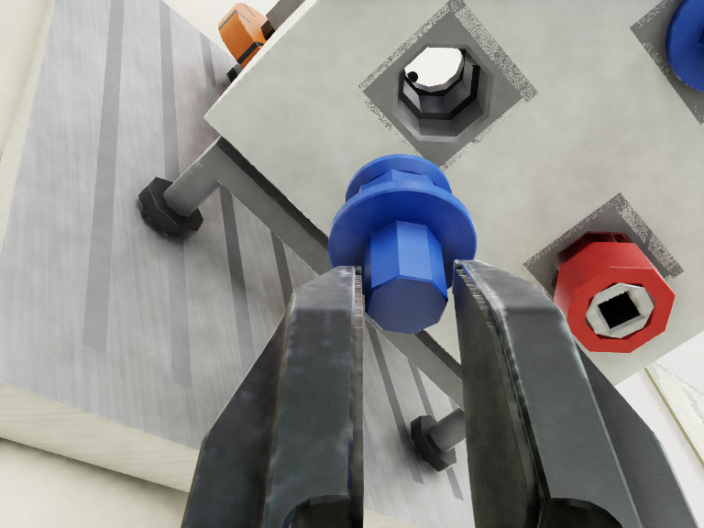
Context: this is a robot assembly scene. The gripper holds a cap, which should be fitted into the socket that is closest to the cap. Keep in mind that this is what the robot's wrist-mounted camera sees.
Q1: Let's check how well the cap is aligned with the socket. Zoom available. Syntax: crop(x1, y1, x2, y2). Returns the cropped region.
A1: crop(210, 0, 570, 360)
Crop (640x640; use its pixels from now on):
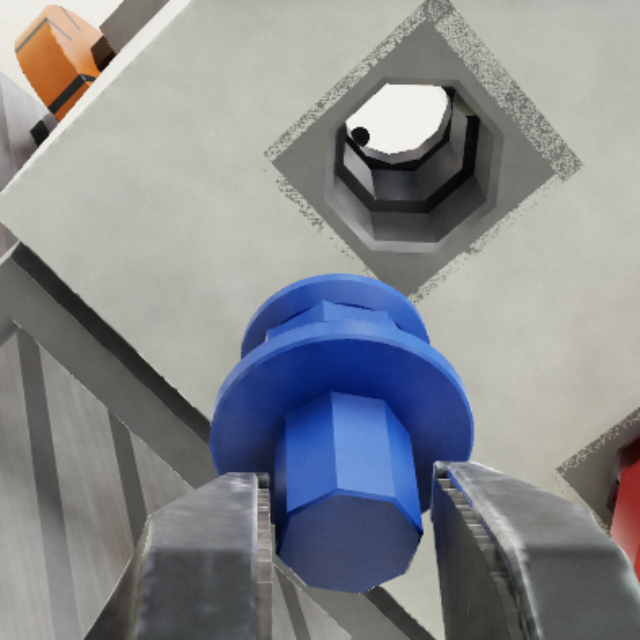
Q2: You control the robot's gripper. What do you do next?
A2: Swing the cap's rear end 13 deg toward the camera, pivoting on its leading end. Move the cap 11 mm right and 6 mm toward the camera. Then guide it straight in.
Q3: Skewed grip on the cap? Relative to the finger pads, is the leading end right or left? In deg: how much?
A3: 0 deg
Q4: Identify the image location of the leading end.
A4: [334, 342]
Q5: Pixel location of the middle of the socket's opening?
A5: [414, 167]
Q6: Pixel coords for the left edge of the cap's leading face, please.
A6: [247, 357]
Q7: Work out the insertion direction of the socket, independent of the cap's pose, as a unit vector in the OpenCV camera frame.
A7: [0.04, -0.46, 0.89]
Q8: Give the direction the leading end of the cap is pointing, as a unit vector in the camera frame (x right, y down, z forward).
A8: [0.01, -0.65, 0.76]
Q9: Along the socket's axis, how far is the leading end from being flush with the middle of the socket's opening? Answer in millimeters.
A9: Can't tell exactly when looking along the axis: probably 30 to 46 mm. A look from the side would settle it.
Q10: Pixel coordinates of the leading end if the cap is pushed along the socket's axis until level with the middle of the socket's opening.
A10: [328, 232]
